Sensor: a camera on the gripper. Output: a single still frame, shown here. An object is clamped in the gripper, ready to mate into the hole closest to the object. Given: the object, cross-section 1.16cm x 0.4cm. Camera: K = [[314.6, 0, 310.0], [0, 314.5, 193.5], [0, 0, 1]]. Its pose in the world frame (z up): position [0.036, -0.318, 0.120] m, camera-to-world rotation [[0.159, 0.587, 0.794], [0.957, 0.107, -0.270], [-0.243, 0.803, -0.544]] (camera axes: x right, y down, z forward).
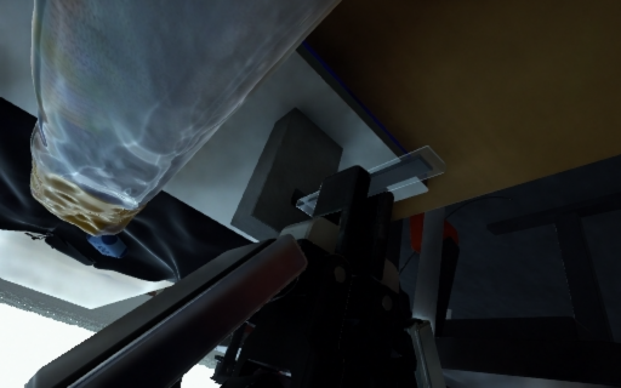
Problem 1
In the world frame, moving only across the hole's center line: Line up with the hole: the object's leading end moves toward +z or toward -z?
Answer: -z
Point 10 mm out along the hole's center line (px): [319, 198]

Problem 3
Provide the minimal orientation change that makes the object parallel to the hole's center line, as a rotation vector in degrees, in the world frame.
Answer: [-1, 0, 0]
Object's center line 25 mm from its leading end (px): [341, 194]

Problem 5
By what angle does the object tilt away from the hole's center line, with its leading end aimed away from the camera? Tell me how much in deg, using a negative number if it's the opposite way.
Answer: 1
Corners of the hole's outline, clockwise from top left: [295, 187], [320, 205], [315, 221], [289, 203]
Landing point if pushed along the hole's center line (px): [303, 209]

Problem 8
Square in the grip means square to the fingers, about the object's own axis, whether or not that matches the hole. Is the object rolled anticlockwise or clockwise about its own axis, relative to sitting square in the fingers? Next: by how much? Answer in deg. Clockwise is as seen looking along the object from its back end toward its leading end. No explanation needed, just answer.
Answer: 0°
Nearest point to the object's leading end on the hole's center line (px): [306, 203]

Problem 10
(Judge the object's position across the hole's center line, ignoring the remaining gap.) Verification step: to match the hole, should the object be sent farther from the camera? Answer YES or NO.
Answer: YES

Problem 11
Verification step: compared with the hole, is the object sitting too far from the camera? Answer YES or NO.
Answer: NO

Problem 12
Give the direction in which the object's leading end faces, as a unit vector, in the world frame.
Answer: [0.62, -0.78, -0.01]
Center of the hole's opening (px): [305, 204]
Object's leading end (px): [304, 208]
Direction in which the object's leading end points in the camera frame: [-0.65, 0.27, 0.71]
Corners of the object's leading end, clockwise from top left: [297, 199], [314, 211], [312, 218], [294, 206]
